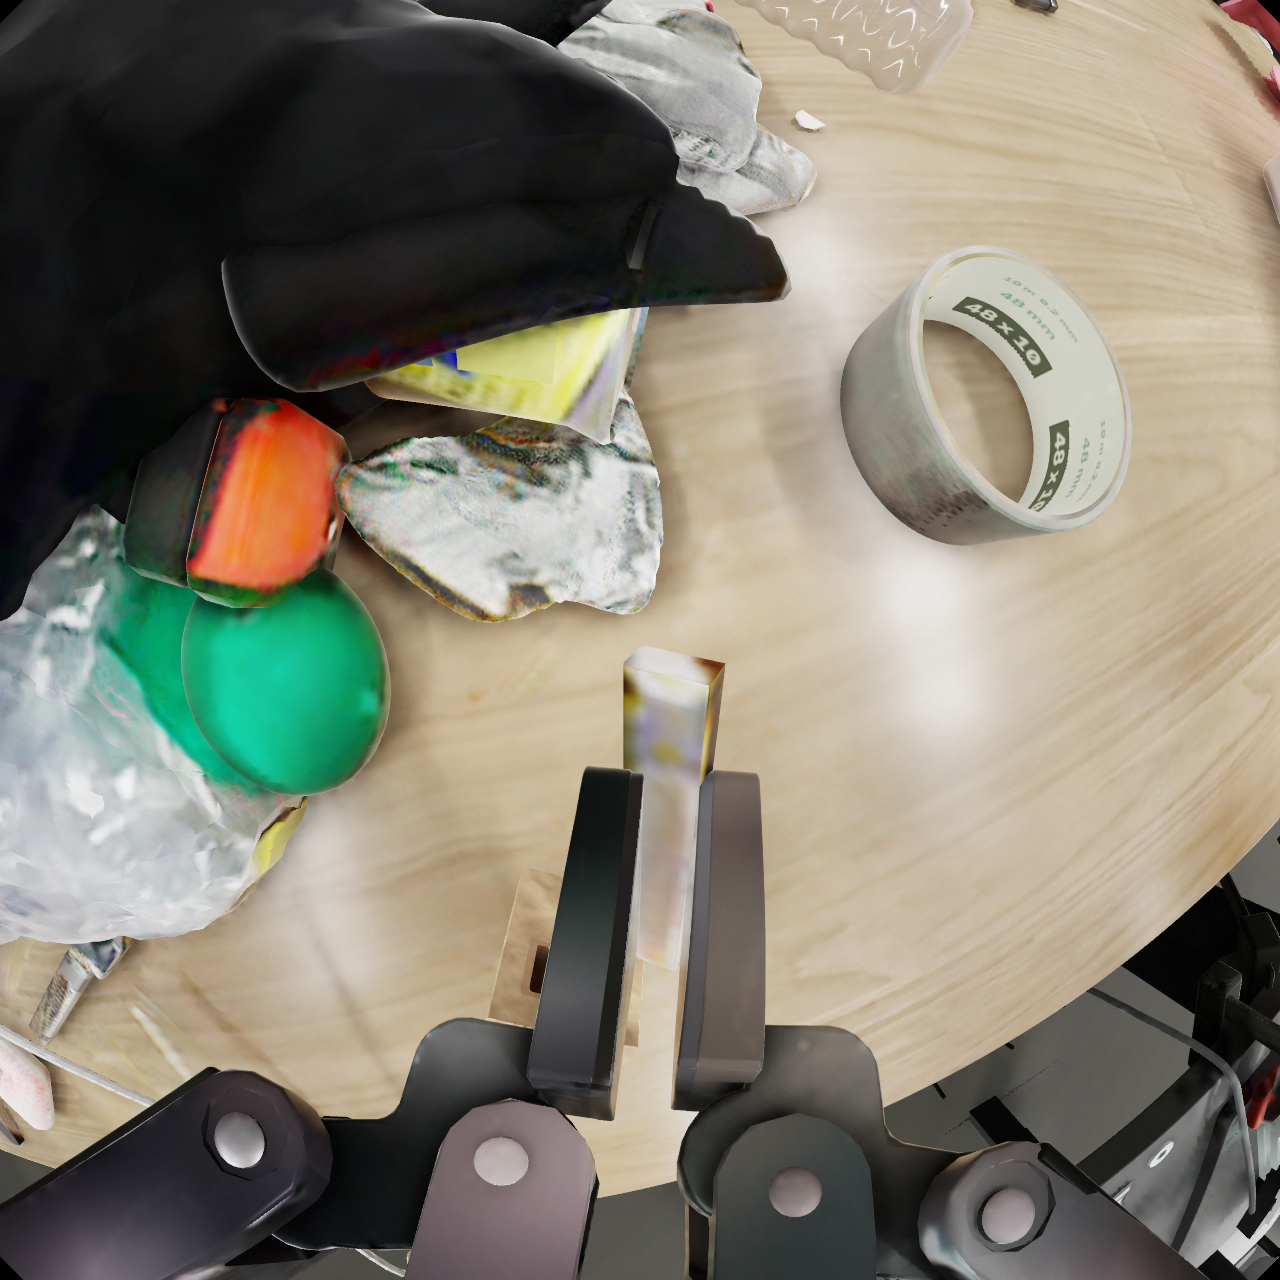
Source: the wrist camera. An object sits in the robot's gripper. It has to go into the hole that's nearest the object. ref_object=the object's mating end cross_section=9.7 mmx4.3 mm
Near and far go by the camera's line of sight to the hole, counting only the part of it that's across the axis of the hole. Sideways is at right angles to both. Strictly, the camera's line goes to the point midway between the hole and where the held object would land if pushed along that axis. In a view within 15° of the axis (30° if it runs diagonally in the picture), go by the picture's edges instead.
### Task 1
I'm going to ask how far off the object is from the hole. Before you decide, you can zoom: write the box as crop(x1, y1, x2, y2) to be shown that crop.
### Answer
crop(440, 800, 800, 1160)
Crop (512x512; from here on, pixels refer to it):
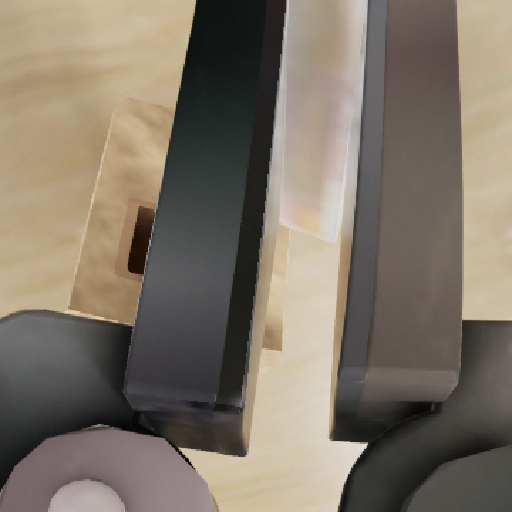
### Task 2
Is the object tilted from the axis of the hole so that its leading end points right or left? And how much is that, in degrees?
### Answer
right, 14°
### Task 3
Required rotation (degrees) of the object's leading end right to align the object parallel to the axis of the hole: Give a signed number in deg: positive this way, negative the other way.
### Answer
-14
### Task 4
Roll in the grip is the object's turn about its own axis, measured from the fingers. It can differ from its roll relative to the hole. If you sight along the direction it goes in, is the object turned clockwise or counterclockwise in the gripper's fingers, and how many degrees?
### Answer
Clockwise, 22 degrees
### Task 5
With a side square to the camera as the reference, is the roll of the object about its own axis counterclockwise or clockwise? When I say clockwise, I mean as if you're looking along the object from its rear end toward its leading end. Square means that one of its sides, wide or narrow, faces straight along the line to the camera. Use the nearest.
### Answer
clockwise
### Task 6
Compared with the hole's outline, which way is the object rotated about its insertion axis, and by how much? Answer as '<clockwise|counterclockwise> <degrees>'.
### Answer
clockwise 23
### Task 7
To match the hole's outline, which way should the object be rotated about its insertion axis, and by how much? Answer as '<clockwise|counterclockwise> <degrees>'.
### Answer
counterclockwise 23
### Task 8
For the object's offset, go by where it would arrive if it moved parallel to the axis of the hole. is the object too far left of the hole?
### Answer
no
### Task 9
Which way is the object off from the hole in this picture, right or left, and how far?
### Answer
Right, 10.1 mm
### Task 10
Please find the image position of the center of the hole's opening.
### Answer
(192, 251)
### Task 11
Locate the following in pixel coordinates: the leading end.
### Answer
(305, 219)
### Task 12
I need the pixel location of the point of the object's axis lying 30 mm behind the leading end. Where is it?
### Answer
(313, 56)
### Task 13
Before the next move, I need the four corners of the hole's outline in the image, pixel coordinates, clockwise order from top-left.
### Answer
(139, 205), (255, 230), (248, 296), (126, 271)
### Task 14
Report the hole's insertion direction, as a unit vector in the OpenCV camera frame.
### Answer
[-0.26, 0.82, 0.50]
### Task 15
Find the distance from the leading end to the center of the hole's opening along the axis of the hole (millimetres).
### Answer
13.3 mm
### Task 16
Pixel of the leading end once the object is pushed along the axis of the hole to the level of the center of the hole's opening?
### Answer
(275, 267)
